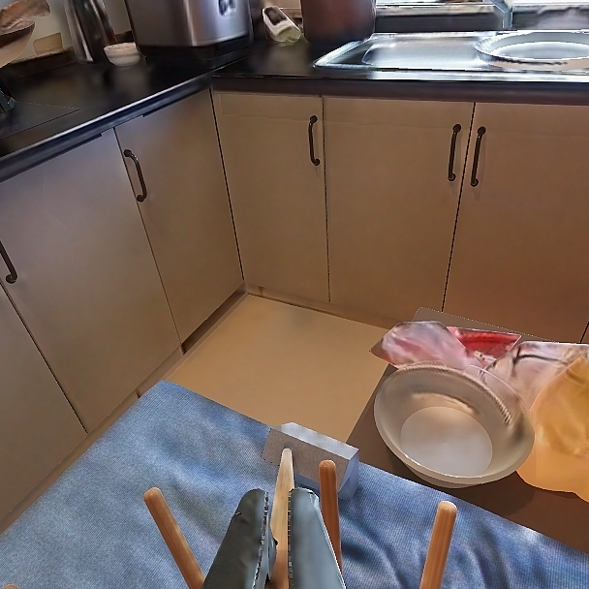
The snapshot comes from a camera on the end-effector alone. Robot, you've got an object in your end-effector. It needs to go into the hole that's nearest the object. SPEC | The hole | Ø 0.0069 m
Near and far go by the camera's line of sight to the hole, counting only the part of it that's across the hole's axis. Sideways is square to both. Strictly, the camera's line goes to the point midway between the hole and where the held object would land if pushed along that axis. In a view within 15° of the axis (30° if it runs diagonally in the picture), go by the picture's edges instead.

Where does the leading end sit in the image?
(287, 452)
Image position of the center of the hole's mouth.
(288, 446)
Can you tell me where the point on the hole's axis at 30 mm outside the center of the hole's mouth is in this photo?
(276, 451)
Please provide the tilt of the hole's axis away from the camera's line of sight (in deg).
15
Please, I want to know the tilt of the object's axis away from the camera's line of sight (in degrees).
7
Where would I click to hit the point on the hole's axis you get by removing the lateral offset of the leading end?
(287, 446)
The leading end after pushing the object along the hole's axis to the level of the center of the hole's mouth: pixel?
(288, 452)
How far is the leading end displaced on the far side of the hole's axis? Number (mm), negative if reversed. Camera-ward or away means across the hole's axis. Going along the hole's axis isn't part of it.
1.9
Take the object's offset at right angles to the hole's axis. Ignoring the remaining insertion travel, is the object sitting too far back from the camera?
Yes.
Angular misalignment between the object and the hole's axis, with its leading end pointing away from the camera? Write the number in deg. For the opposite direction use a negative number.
12
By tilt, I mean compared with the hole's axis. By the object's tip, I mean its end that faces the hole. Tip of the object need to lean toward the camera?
Yes
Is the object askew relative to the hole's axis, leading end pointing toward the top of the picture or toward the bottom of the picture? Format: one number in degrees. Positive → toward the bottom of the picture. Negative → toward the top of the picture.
-6
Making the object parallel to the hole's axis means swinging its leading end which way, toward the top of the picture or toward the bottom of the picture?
down
